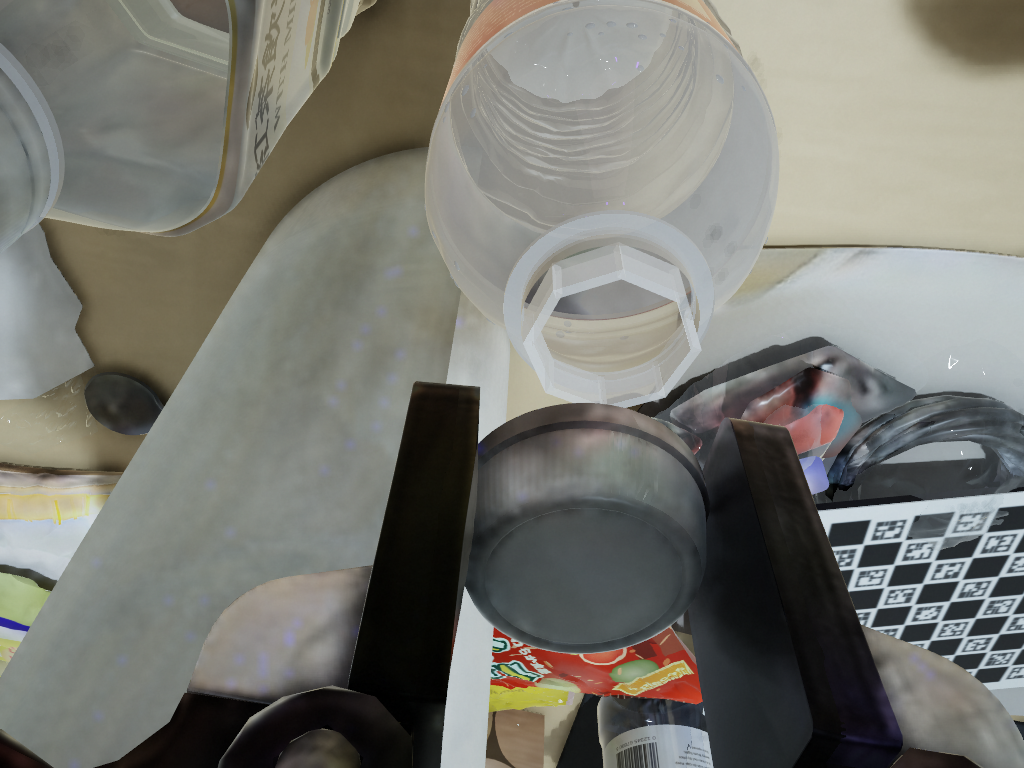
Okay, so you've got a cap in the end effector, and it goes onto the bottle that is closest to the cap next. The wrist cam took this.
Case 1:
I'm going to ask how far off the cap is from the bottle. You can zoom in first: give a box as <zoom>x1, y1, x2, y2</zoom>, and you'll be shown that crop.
<zoom>230, 170, 770, 710</zoom>
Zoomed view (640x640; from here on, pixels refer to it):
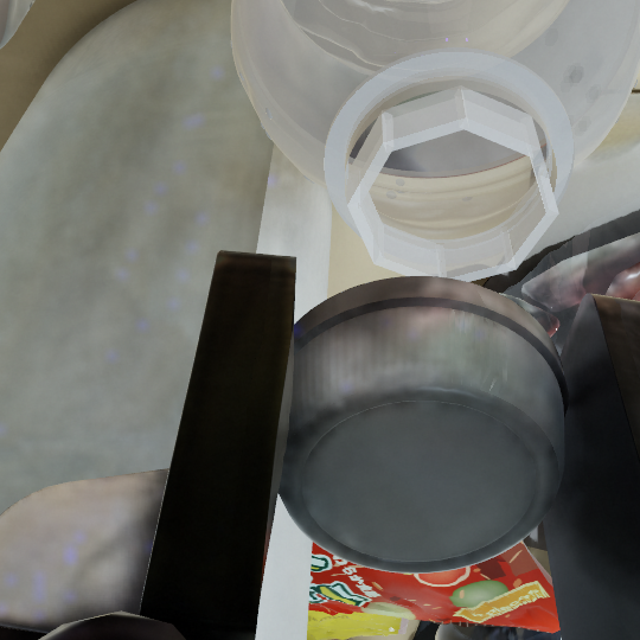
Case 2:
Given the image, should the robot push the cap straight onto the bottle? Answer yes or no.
No. Swing the cap's back end 4 degrees away from the viewer, pivoting on its leading end. Shift the cap 5.8 mm to the right and 4.0 mm toward the viewer. Then push it straight on.
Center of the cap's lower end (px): [413, 397]
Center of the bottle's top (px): [452, 210]
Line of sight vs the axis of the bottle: 37 degrees
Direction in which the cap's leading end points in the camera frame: [0.03, -0.58, 0.82]
